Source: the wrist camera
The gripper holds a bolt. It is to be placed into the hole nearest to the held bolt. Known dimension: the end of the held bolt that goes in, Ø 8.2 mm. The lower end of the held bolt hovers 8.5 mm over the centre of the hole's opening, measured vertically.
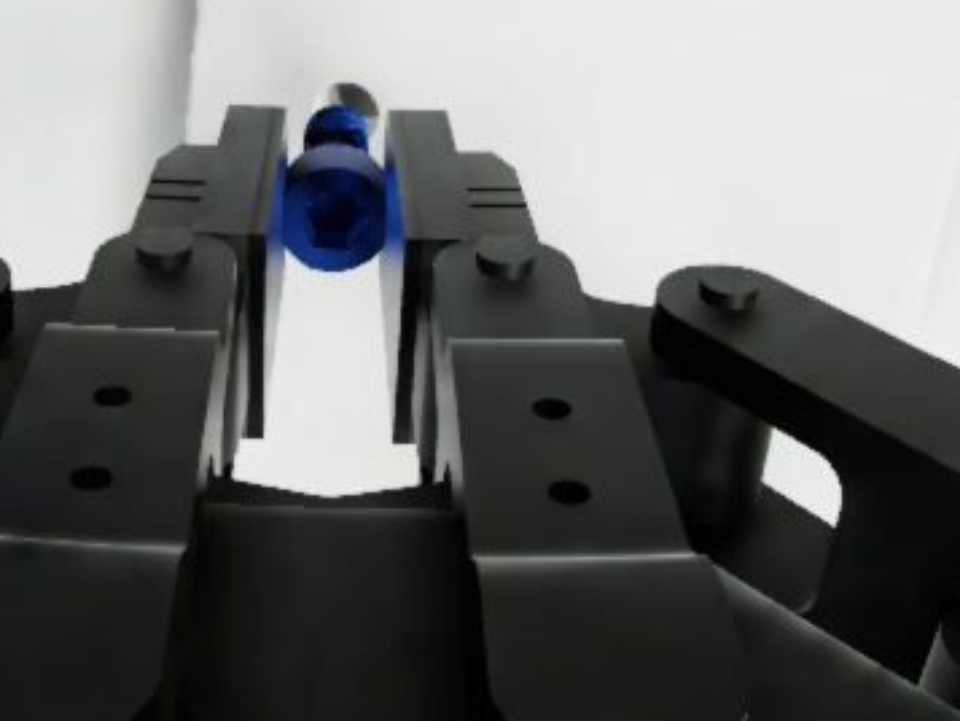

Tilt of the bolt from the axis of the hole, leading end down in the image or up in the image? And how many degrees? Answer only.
2° up
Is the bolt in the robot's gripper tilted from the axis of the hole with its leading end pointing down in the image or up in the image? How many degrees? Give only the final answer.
2° up
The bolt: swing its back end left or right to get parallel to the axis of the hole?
Left
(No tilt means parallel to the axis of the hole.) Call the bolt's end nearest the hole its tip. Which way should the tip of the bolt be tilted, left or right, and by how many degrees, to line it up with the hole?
Right, 13 degrees
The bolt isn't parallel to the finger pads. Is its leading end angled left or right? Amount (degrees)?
0°
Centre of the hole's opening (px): (345, 114)
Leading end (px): (336, 133)
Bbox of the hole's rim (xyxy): [313, 82, 377, 146]
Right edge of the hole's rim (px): (378, 117)
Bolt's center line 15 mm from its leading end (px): (335, 177)
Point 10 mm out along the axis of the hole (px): (328, 136)
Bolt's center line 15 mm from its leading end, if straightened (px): (307, 170)
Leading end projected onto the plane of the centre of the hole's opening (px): (350, 115)
